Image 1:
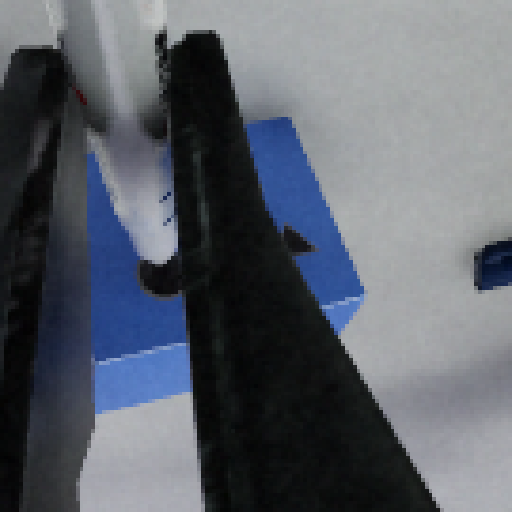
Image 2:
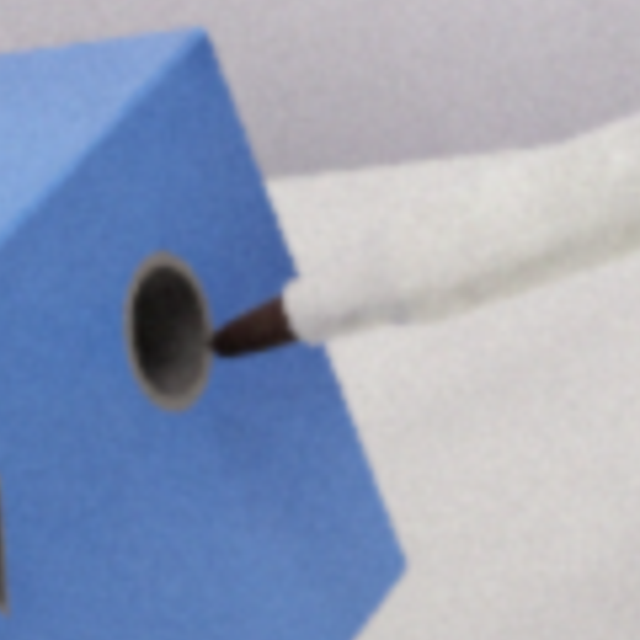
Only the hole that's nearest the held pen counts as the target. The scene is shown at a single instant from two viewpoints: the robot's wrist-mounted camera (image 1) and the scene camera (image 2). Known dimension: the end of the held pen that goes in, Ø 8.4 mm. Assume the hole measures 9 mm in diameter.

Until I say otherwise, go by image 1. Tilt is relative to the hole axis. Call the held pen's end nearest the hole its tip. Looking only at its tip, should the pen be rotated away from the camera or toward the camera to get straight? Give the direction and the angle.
Toward the camera, 14°
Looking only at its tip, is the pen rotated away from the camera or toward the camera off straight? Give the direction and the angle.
Away from the camera, 14°
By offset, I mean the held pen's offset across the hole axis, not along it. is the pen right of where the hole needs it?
no
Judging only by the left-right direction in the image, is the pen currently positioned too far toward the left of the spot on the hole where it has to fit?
Yes
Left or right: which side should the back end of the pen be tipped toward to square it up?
Right
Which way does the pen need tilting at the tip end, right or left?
Left
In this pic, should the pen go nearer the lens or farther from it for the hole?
Nearer
